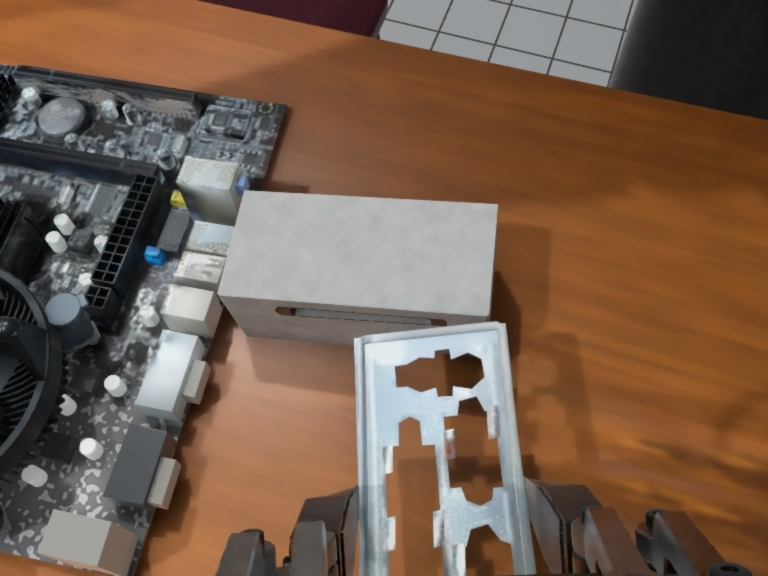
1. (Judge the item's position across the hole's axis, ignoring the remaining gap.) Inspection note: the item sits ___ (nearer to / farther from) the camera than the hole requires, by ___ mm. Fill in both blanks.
Nearer to, 23.2 mm

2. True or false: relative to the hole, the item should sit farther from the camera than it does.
True

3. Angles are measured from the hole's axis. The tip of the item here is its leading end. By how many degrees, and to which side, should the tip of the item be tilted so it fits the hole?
10° to the right

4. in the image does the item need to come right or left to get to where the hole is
left

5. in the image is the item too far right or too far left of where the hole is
too far right

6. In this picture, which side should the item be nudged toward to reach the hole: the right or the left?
It should be nudged toward the left.

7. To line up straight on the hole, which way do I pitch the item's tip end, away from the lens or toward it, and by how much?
Toward the lens, 3°
